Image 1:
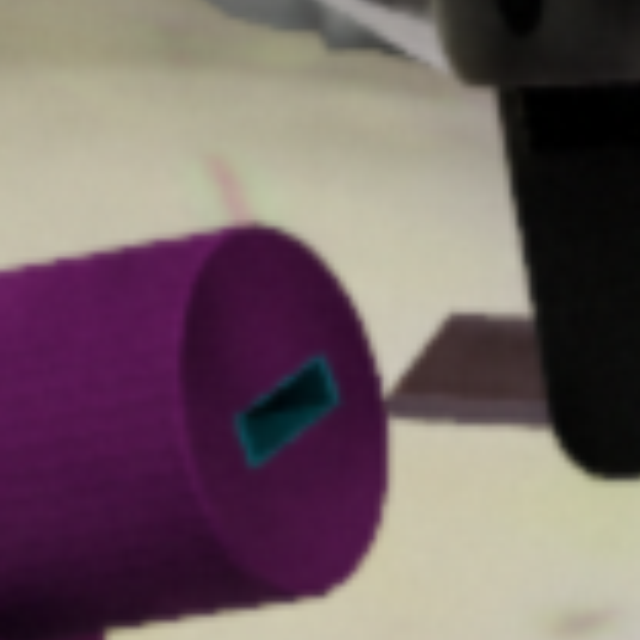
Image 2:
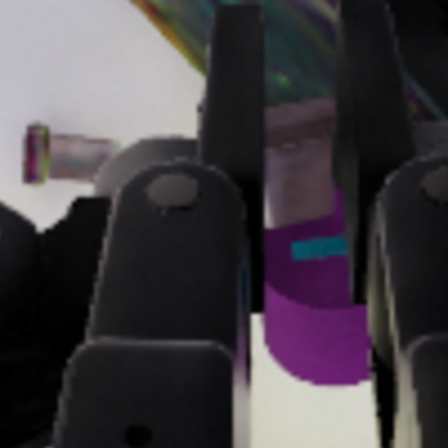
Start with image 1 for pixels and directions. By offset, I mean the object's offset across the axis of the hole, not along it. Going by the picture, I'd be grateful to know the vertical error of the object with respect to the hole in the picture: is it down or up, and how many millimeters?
Up, 1.5 mm
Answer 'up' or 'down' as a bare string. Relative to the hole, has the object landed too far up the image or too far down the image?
up
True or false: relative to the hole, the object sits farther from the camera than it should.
True
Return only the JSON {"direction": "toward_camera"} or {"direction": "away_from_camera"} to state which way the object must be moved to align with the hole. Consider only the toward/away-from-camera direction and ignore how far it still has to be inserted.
{"direction": "toward_camera"}
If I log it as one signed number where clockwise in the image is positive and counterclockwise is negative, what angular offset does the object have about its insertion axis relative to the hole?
-14°
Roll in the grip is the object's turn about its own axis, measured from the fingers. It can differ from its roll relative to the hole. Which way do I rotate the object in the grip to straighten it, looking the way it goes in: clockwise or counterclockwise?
clockwise
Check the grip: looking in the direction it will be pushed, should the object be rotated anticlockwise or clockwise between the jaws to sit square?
It should be rotated clockwise between the jaws.
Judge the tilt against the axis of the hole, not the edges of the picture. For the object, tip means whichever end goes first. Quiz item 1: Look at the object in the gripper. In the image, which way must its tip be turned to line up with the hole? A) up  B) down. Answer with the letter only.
B
